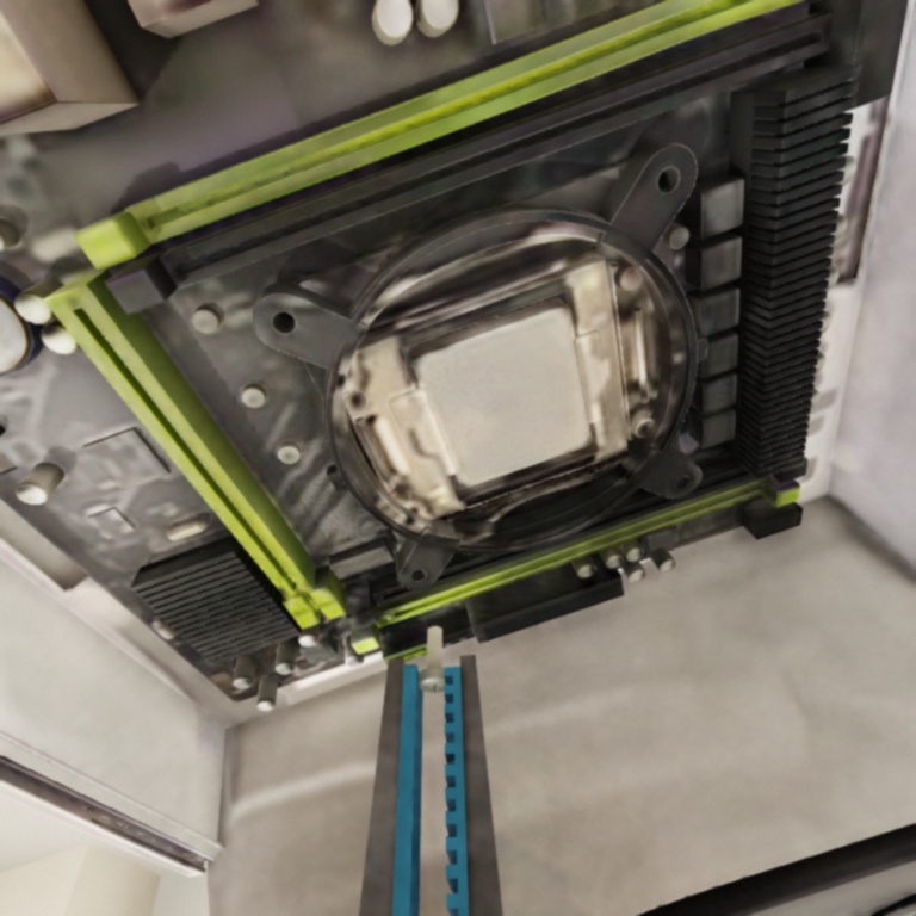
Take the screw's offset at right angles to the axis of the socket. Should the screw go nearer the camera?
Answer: Yes
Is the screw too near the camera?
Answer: No
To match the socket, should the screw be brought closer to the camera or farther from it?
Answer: Closer
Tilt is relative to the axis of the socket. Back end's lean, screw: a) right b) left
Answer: b
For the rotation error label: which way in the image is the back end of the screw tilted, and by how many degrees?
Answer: Left, 9°
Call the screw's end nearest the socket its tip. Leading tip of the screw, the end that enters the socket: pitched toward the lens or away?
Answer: Toward the lens
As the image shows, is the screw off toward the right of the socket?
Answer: Yes
